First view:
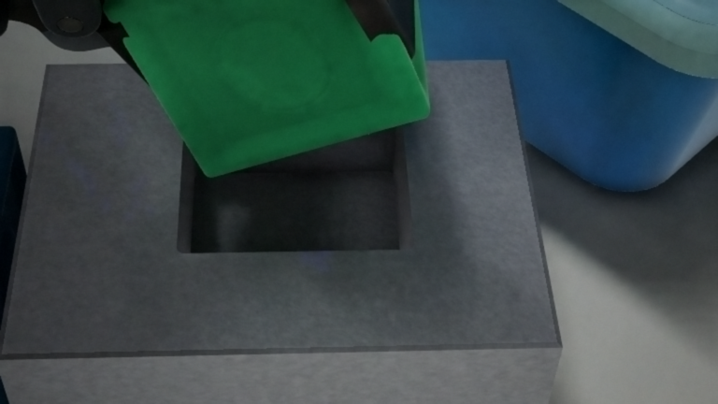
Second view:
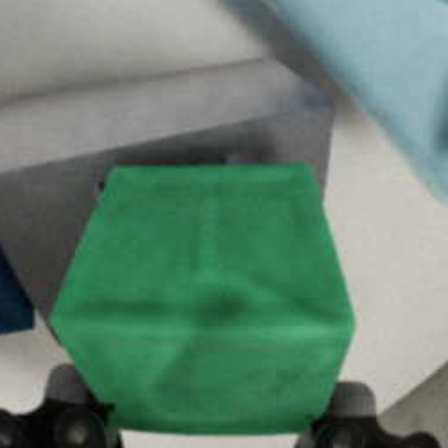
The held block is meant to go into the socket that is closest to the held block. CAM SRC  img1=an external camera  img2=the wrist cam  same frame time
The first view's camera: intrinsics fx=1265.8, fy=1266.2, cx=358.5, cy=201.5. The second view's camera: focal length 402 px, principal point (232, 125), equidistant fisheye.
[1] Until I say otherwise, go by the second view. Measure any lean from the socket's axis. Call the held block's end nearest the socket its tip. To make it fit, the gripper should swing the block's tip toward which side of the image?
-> Left
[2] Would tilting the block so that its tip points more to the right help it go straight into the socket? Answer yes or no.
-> no
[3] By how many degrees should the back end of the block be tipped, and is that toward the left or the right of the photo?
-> 20°, toward the right.
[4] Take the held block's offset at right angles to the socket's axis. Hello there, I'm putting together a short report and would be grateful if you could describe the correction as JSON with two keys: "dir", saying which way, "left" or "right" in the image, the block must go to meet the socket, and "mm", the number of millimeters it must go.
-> {"dir": "left", "mm": 8.0}
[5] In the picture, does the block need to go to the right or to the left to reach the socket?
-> It needs to go to the left.
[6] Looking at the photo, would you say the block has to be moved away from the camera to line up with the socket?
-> Yes
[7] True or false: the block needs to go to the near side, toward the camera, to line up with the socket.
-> False
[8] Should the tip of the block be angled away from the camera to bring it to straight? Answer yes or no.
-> no
